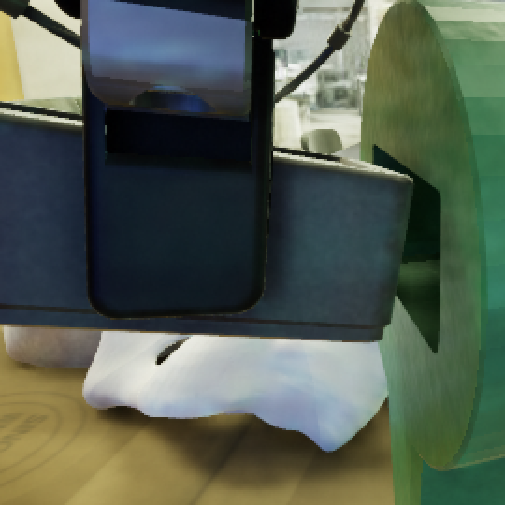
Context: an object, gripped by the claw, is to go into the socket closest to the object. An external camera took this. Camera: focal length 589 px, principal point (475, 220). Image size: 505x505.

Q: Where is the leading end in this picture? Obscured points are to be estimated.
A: (373, 234)
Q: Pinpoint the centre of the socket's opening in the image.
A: (400, 234)
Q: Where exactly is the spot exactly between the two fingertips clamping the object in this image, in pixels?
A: (195, 287)
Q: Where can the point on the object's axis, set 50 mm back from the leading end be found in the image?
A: (85, 200)
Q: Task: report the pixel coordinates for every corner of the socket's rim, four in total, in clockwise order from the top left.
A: (372, 143), (440, 191), (438, 361), (375, 261)
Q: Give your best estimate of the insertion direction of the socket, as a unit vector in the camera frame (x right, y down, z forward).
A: [0.93, -0.07, 0.35]
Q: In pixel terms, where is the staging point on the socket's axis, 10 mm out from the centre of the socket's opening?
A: (354, 238)
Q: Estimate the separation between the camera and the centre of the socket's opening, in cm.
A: 13.0 cm
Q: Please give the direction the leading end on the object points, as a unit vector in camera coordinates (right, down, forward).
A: [0.92, 0.12, 0.38]
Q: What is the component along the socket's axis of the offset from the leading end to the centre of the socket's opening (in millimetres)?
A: 7.2 mm
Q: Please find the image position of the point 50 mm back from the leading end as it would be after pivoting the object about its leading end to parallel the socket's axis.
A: (86, 258)
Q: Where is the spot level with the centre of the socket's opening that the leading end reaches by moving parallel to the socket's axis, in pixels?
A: (408, 231)
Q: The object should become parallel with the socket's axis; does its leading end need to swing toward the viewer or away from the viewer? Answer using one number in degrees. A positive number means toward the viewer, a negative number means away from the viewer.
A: 2
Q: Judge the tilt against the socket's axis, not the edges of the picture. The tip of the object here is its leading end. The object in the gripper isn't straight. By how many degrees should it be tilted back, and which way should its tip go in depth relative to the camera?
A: 2°, tip toward the camera
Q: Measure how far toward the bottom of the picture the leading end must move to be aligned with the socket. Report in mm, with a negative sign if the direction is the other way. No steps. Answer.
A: 0.4
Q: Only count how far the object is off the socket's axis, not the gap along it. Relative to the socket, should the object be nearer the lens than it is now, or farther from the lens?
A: Farther
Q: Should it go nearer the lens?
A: No
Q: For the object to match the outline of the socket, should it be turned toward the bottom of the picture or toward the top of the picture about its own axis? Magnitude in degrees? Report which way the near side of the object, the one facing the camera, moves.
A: Down, 6°
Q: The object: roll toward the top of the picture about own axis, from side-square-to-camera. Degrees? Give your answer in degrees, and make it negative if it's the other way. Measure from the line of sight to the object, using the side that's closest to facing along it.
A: -9
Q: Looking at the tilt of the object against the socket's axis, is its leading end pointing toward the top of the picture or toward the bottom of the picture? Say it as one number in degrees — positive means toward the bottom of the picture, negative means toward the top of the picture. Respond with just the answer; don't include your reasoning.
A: 11
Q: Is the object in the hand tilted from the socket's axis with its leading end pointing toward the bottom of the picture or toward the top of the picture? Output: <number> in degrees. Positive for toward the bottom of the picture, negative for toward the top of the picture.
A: 11
